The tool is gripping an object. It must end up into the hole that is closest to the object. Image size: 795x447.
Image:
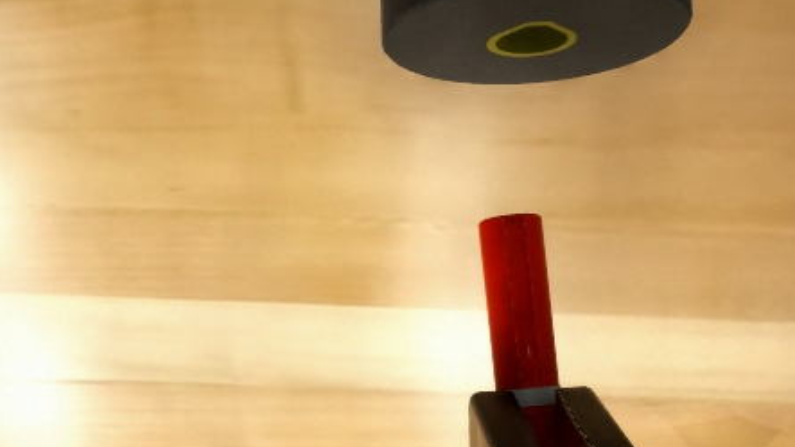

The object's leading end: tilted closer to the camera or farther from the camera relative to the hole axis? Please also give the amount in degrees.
1° farther
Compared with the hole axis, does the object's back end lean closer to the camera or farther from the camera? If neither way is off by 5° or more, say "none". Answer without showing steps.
none
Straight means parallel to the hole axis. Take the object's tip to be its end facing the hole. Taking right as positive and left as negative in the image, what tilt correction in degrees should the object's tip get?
4°
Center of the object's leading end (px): (509, 218)
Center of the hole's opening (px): (532, 40)
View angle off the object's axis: 81°
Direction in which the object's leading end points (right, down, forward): [-0.09, -0.99, 0.09]
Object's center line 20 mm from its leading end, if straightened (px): (513, 330)
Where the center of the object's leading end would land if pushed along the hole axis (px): (504, 42)
